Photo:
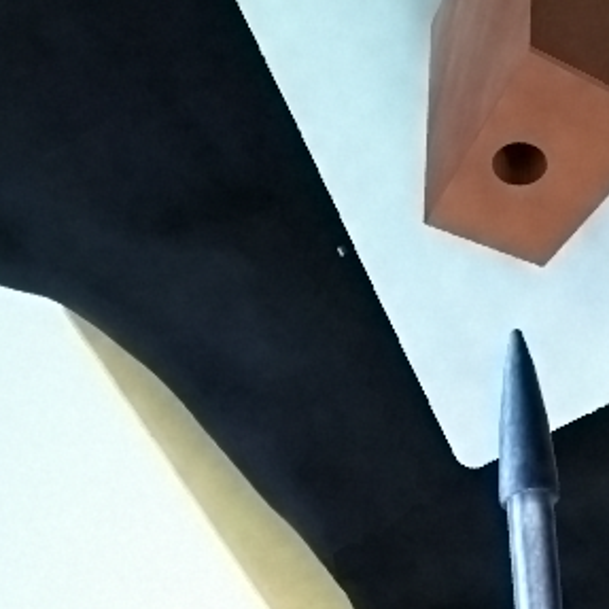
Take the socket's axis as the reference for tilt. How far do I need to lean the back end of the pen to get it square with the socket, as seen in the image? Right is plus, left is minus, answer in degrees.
-6°

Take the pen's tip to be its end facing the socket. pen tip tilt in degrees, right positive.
-6

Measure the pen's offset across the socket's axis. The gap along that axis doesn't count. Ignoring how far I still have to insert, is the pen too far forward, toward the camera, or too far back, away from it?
It's too far back.

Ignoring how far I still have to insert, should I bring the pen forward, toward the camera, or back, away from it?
I should bring it forward.

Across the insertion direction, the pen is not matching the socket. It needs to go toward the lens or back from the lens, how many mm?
Toward the lens, 6 mm.

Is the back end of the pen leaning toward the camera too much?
Yes

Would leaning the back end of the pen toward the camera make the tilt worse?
Yes

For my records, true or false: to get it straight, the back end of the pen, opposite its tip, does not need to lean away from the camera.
False
